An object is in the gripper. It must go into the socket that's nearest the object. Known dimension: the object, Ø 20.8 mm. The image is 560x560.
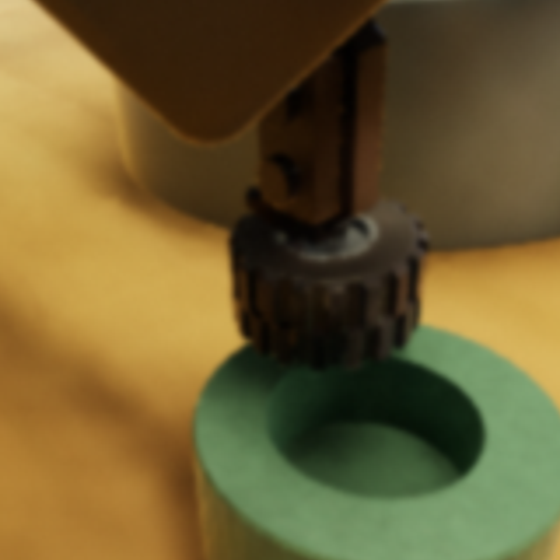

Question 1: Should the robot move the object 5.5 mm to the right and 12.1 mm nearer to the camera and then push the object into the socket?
Not yet. Tilt the object's rear end 3° further from the camera, pivoting on its lower end. Then make that move, and guide it straight in.
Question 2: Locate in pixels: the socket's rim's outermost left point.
(265, 408)
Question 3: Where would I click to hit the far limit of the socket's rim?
(370, 353)
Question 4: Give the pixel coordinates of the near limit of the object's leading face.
(317, 375)
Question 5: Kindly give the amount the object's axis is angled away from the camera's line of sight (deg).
52°
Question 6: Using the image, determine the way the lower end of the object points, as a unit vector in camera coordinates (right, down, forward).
[0.16, 0.79, 0.60]
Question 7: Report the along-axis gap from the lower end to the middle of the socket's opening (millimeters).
4.4 mm
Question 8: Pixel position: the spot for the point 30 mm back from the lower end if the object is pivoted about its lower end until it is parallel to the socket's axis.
(331, 54)
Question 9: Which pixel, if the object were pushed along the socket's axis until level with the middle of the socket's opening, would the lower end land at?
(322, 344)
